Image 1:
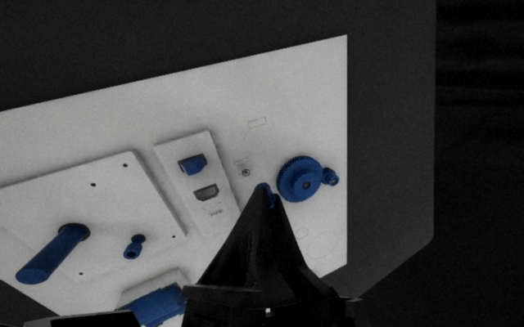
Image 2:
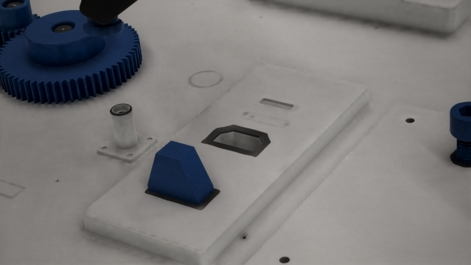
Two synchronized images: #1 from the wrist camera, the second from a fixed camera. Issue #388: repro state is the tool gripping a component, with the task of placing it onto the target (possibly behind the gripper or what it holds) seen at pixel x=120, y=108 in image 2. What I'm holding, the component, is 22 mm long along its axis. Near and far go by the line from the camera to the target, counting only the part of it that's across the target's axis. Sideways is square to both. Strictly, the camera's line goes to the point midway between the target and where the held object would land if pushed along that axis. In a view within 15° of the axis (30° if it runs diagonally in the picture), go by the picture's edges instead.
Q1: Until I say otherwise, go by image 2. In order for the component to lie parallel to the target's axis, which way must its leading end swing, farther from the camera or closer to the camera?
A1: farther
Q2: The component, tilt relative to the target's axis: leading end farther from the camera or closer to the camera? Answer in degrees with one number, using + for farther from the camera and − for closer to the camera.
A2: -10
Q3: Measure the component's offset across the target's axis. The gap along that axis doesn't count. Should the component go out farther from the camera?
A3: No
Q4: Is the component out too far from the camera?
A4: Yes
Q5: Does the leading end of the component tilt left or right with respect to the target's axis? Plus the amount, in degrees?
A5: left, 6 degrees
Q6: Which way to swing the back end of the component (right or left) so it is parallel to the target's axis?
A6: left
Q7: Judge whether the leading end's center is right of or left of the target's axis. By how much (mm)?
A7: left, 1.2 mm
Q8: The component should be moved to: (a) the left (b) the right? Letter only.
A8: b
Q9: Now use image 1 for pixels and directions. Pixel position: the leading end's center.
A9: [261, 188]
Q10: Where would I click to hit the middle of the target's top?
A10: [246, 173]
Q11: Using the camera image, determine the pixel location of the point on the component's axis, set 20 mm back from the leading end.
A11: [271, 204]
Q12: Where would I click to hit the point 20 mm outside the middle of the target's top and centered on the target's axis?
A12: [251, 181]
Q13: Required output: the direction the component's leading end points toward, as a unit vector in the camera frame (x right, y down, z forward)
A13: [-0.38, -0.50, 0.77]
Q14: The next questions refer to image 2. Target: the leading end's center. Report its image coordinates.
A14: [103, 31]
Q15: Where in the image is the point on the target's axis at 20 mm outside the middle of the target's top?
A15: [112, 62]
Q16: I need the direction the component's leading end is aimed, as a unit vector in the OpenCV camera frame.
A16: [0.03, 0.93, 0.36]
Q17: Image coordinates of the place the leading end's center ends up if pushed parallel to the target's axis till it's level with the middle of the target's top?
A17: [115, 99]
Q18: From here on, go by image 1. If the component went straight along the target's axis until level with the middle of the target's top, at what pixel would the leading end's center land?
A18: [253, 175]
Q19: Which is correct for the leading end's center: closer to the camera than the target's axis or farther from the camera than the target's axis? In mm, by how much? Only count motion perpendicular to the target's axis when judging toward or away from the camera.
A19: farther, 6.0 mm
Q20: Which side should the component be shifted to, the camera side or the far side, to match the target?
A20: The camera side, 6.0 mm.
